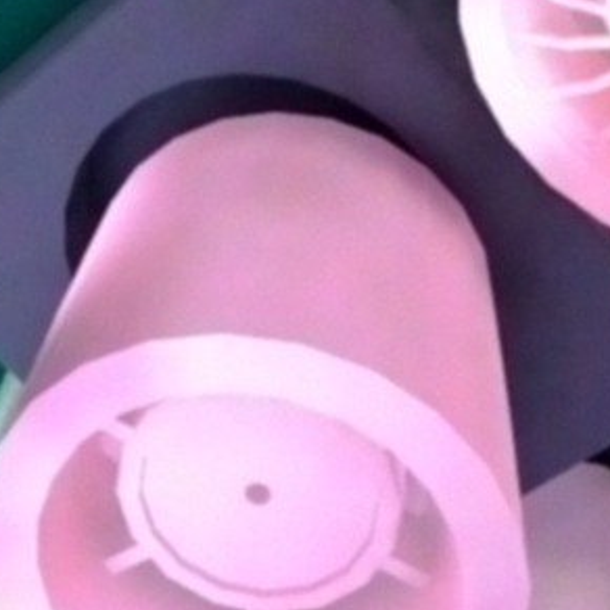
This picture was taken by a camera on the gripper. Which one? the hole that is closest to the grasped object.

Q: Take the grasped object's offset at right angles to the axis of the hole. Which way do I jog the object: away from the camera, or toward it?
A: away

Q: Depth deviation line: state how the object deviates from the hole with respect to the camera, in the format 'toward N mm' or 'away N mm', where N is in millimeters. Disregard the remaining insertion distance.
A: toward 1.2 mm

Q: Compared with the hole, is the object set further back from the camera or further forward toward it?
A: Further forward

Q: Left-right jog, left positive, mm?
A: 6.0 mm

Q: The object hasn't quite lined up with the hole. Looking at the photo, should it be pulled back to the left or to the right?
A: It should be pulled back to the left.

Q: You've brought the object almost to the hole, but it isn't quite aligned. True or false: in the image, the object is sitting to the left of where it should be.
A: False
